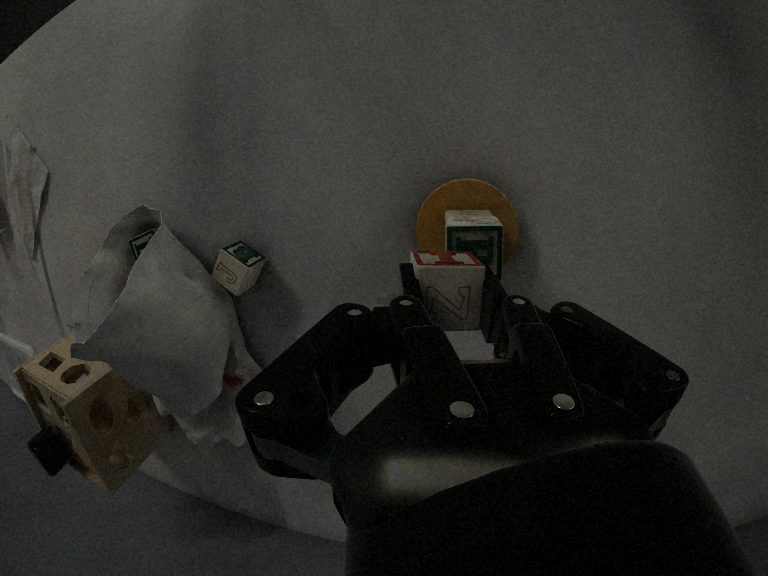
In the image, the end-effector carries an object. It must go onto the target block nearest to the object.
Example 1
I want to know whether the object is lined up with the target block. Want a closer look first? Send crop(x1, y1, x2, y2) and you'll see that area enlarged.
crop(300, 130, 530, 360)
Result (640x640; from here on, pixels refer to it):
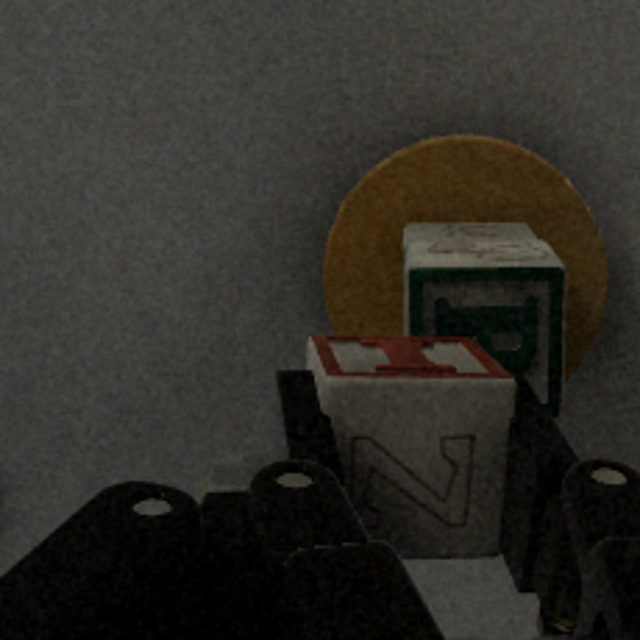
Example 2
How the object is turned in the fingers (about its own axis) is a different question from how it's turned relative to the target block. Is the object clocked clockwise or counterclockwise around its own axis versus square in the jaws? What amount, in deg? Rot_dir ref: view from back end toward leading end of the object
0 degrees
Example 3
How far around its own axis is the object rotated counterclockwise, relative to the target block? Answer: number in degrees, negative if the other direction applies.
-4
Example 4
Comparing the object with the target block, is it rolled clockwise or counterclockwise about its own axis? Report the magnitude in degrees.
clockwise, 4 degrees
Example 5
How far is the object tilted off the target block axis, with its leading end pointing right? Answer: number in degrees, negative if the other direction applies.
-11
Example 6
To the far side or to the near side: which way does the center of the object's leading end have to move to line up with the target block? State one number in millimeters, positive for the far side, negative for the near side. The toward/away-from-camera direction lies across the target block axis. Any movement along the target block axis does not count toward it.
-10.3
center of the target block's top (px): [486, 343]
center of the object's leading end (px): [387, 416]
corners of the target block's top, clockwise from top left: [404, 265], [567, 264], [563, 420], [407, 420]
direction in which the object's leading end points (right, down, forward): [-0.01, -0.31, 0.95]
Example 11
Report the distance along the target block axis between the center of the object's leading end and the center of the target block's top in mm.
Hard to tell from nearly end-on: roughly 6 to 26 mm. A look from the side would help.
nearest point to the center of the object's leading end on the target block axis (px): [489, 357]
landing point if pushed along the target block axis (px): [389, 399]
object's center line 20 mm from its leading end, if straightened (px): [382, 455]
